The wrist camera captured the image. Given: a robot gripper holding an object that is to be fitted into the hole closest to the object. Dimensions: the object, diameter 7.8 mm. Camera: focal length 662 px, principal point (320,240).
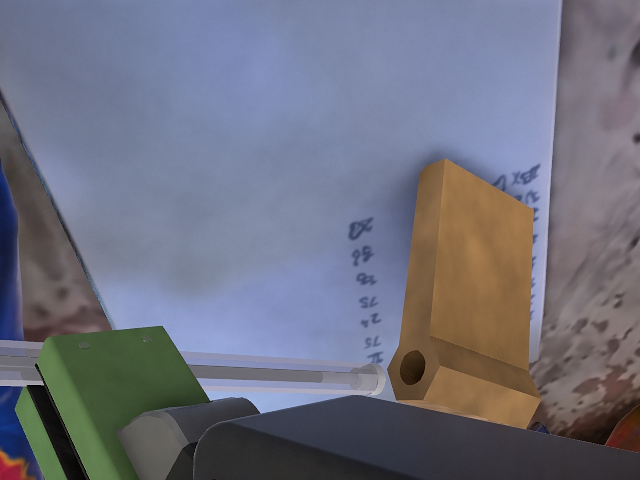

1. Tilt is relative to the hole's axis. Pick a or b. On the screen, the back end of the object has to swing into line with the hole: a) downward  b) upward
b
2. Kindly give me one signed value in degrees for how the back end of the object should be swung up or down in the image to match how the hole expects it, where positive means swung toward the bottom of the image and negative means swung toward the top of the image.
-10°
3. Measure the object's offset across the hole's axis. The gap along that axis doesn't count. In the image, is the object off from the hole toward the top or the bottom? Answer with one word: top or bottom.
bottom
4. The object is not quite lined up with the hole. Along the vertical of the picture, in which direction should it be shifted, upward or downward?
Upward
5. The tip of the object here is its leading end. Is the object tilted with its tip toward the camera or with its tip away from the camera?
It's tilted 2° with its tip away from the camera.
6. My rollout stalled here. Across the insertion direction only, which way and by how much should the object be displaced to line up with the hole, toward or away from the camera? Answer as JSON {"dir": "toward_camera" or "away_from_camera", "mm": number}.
{"dir": "away_from_camera", "mm": 4.3}
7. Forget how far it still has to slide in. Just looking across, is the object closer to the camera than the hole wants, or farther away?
closer
